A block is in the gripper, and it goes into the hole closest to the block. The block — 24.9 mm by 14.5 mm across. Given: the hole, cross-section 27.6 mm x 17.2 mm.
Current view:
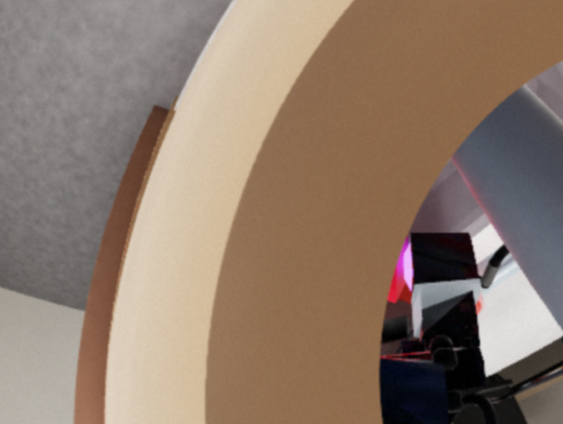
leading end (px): (380, 285)

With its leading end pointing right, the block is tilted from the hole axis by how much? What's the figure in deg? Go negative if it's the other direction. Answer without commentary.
-1

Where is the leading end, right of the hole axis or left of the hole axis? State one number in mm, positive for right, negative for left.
-4.8
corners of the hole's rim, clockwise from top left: (370, 323), (407, 314), (413, 335), (376, 345)
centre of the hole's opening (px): (392, 329)

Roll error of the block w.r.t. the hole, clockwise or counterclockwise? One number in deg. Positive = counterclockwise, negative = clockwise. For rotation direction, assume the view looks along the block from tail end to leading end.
-38

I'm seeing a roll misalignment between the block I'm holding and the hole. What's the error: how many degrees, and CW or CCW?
38° CW
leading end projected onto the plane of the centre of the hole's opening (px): (385, 329)
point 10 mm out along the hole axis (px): (391, 324)
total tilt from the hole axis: 1°
